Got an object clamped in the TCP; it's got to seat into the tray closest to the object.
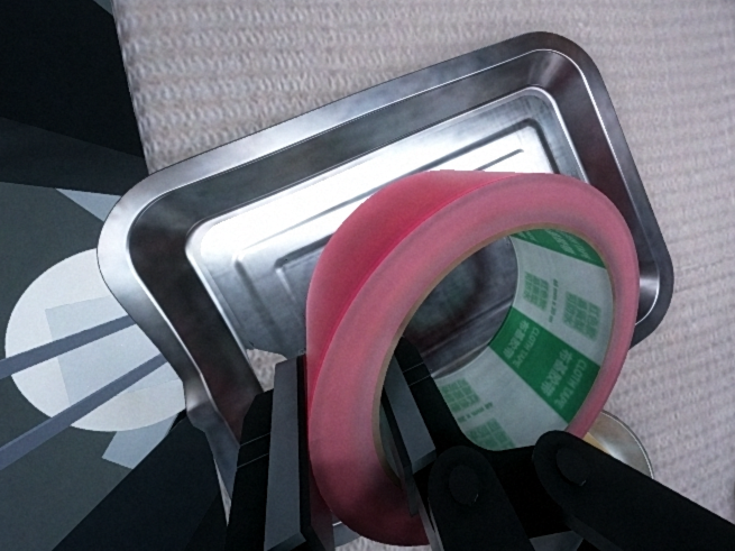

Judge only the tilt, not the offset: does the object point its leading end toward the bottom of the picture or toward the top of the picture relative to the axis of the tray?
up
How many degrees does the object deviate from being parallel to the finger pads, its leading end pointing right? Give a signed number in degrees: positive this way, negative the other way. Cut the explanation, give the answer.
0
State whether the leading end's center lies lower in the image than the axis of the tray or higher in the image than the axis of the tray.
lower
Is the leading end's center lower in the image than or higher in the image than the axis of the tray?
lower
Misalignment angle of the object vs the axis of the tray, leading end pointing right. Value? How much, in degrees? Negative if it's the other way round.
-14
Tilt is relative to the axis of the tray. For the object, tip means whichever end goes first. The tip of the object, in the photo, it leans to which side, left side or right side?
left
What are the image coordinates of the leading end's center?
(443, 296)
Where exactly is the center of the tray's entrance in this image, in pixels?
(448, 267)
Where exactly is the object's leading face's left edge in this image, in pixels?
(306, 321)
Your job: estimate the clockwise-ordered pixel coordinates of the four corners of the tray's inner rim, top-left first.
(107, 218), (569, 38), (671, 300), (301, 546)
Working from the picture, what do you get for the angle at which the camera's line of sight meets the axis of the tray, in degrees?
17
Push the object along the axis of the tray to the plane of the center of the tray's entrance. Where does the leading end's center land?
(430, 283)
